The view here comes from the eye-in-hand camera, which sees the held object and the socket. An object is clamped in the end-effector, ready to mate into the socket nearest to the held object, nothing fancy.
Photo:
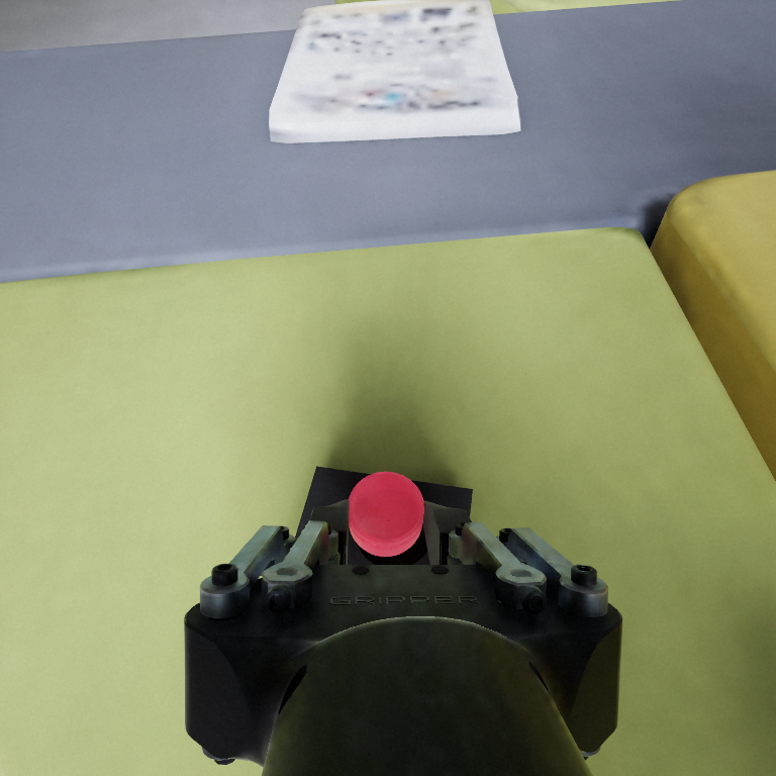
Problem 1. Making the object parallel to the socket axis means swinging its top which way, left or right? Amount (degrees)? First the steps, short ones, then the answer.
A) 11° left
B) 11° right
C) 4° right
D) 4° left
Bottom at x=385, y=522
10 mm back along its center line: x=385, y=513
If it were straight, that would be at x=384, y=513
The difference has a component of 1.6 px right
At about 2.35 px/mm, that's 1.6 / 2.35 = 0.7 mm
Its top leans asin(0.7 / 10) = 4° that way, so its bottom points left
Final answer: D

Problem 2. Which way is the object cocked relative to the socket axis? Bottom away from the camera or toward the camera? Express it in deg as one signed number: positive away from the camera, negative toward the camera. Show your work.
Bottom at x=385, y=522
10 mm back along its center line: x=385, y=513
If it were straight, that would be at x=384, y=513
The difference has a component of 0.5 px toward the camera
At about 2.2 px/mm, that's 0.5 / 2.2 = 0.2 mm
Its top leans asin(0.2 / 10) = 1° that way, so its bottom points away from the camera
Final answer: +1

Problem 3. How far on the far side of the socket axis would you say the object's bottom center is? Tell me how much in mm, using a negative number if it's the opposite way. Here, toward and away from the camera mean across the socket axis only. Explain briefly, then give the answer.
Bottom at x=385, y=522, socket at x=394, y=529
Gap along the axis ≈ 6.6 mm
Pushed straight in, it lands at x=386, y=528
Its miss has a component of 1.9 px away from the camera
Scale that way ≈ 2.12 px/mm
Offset = 1.9 / 2.12 = 0.9 mm
Final answer: +0.9
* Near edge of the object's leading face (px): x=389, y=557
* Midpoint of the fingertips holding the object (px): x=385, y=505
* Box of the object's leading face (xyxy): [349, 490, 420, 557]
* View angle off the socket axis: 23°
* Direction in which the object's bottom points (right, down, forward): [-0.02, 0.60, 0.80]
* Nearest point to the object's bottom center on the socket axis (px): x=393, y=523
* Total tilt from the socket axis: 4°
